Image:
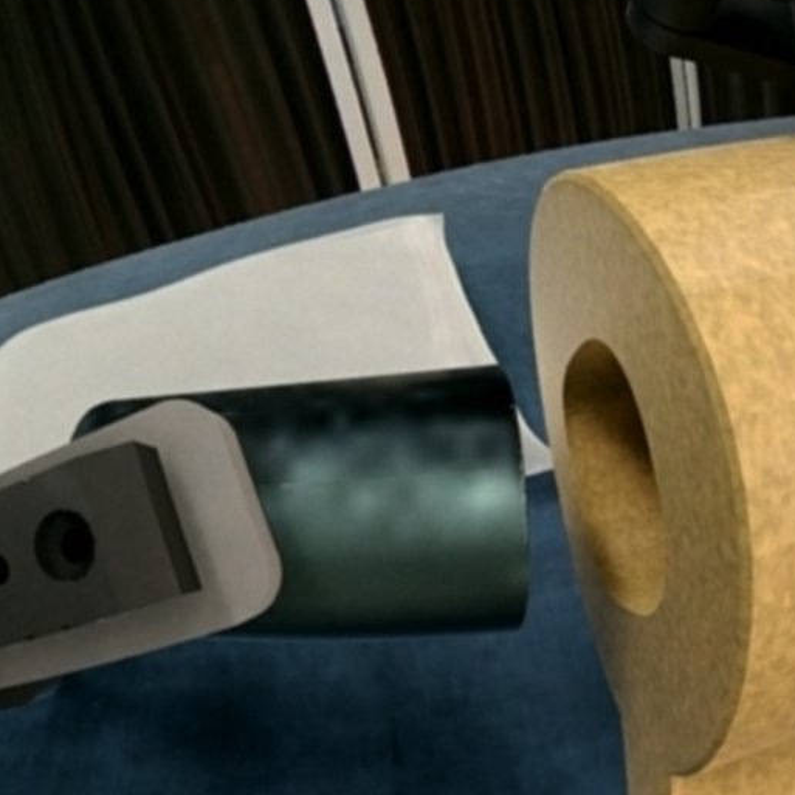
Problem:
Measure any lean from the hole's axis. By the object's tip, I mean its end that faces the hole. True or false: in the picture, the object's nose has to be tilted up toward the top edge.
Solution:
True
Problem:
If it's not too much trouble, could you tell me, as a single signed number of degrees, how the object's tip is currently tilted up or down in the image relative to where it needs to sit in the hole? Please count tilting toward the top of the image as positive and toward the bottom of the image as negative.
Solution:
-7°
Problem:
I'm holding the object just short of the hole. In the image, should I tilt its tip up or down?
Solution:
Up
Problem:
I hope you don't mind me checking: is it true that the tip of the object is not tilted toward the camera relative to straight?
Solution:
Yes
